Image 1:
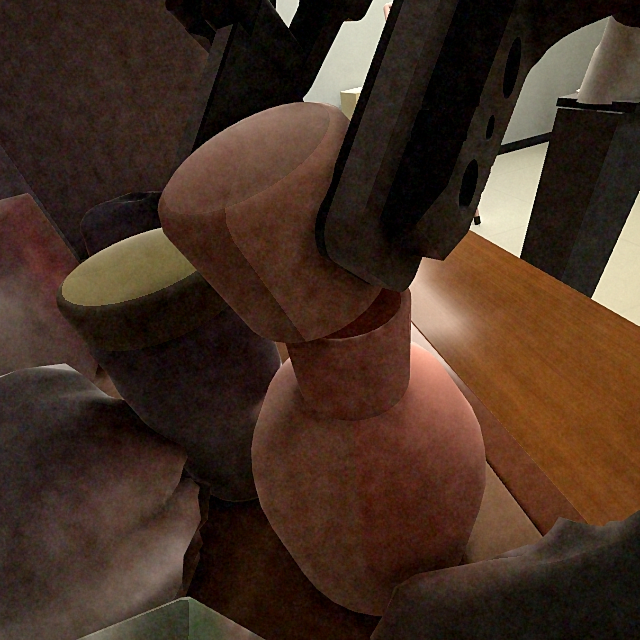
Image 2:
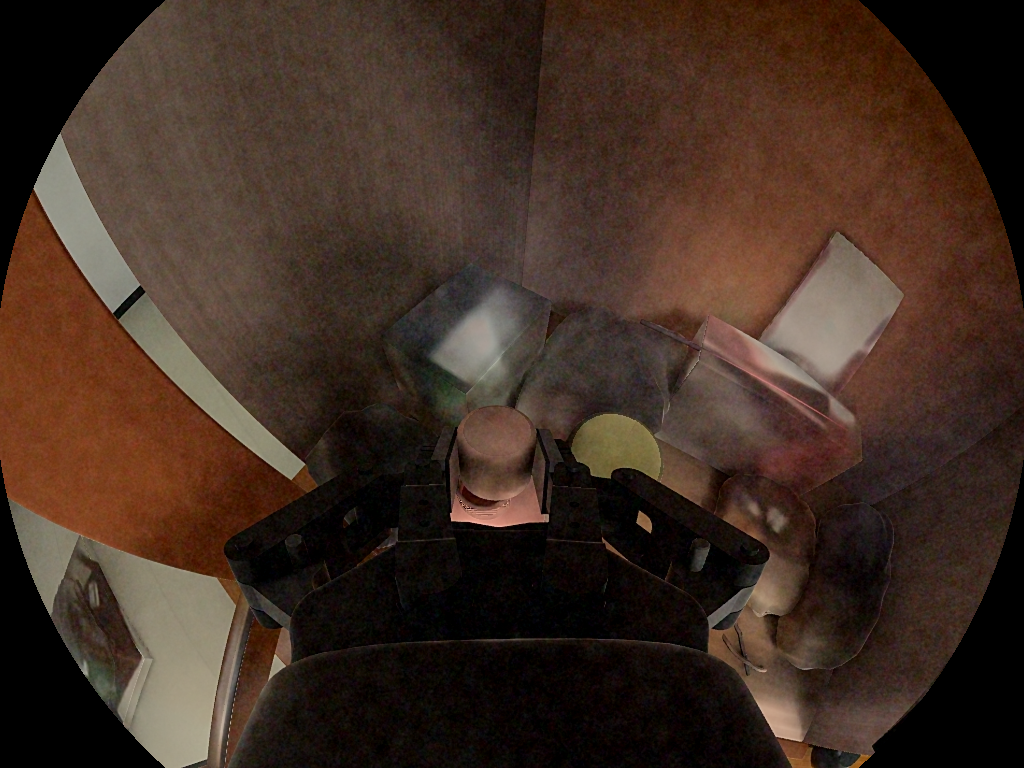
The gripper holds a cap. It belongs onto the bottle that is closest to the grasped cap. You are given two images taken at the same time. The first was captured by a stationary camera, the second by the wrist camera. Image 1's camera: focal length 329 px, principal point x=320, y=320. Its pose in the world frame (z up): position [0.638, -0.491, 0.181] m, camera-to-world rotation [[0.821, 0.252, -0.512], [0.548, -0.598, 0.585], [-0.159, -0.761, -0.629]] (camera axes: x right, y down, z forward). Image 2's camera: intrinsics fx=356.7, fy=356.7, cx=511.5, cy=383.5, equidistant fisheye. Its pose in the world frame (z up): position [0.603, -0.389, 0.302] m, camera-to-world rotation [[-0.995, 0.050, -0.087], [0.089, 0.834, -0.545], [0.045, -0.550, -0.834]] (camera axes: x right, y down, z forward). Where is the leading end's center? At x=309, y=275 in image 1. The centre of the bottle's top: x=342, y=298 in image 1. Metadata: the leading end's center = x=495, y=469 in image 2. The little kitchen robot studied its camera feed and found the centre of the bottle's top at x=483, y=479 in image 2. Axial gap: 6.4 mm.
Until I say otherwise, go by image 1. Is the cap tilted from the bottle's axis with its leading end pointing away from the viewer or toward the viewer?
Away

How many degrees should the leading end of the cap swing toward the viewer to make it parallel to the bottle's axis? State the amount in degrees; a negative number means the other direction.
+11.8

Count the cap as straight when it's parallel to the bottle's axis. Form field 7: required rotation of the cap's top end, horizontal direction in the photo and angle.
Right, 12.2°

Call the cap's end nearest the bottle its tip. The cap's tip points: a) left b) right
b

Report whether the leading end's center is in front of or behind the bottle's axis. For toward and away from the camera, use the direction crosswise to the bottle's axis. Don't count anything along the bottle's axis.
Behind
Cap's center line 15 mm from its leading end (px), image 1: x=279, y=219
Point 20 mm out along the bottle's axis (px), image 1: x=329, y=211
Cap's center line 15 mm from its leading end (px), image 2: x=496, y=449
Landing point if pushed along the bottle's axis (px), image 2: x=495, y=474
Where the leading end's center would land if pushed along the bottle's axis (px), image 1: x=314, y=299

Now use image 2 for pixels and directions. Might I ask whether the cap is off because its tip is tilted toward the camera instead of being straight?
Yes

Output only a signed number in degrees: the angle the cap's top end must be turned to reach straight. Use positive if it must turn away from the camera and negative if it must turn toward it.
-16.8
